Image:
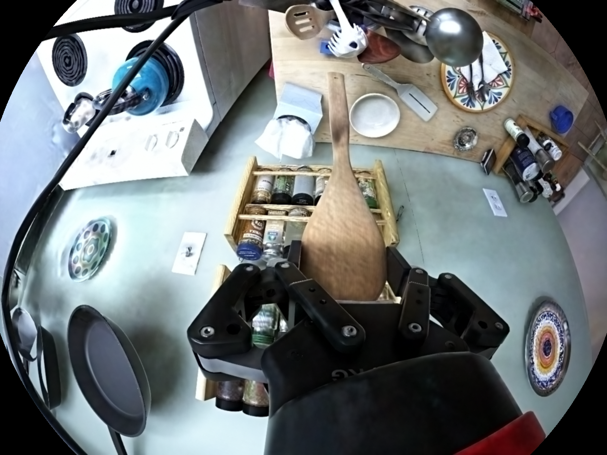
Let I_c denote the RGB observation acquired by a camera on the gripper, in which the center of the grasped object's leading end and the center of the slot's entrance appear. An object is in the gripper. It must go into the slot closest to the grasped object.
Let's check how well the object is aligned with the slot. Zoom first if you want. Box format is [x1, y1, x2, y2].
[300, 10, 400, 110]
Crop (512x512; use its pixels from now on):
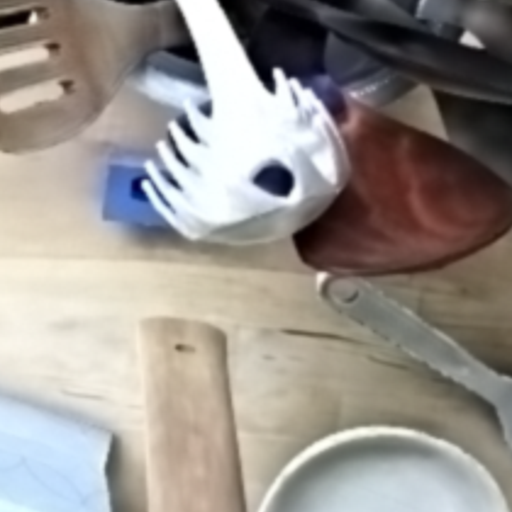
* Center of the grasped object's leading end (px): [180, 329]
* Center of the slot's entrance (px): [165, 191]
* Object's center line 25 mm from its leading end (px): [183, 363]
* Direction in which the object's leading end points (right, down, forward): [0.07, -0.90, 0.43]
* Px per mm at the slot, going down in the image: 1.9
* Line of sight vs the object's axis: 24.8°

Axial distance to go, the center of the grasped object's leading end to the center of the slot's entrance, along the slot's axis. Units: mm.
Hard to tell when looking along the axis: probably 174 to 233 mm. A look from the side would help.
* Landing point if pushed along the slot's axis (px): [157, 195]

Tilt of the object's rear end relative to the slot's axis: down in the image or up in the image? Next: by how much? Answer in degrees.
Down, 7.0°

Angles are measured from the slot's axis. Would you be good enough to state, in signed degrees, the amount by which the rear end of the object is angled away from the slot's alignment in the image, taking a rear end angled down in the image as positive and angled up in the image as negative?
+7.0°

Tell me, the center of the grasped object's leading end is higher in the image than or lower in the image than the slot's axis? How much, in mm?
Lower, 2 mm

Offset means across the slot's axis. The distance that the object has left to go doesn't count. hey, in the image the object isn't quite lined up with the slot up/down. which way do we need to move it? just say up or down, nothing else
up
